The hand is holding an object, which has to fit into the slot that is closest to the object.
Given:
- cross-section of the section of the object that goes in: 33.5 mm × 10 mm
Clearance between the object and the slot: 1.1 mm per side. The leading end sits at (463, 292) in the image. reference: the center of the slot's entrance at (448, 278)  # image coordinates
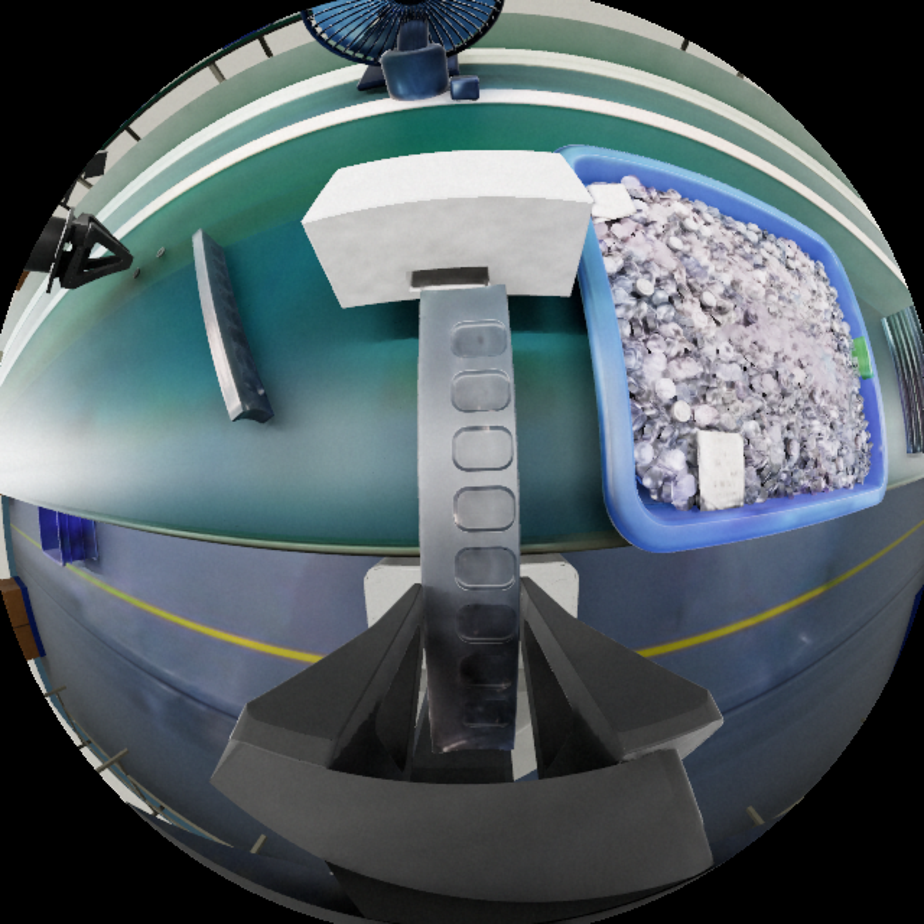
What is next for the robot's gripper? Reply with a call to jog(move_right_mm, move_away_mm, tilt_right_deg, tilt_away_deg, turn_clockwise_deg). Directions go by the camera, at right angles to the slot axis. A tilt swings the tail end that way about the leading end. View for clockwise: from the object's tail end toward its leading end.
jog(-6.5, 2.4, -1, -13, 4)
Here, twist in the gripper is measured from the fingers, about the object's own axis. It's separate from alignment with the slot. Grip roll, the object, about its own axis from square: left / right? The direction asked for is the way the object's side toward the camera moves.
Left
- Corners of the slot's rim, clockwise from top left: (404, 271), (490, 266), (489, 287), (409, 292)
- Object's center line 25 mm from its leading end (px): (465, 346)
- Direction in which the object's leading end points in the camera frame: [-0.02, -0.99, 0.10]
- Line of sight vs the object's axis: 55°
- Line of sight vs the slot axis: 40°
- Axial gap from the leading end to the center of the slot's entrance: 11.9 mm
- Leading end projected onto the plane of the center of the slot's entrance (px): (463, 274)
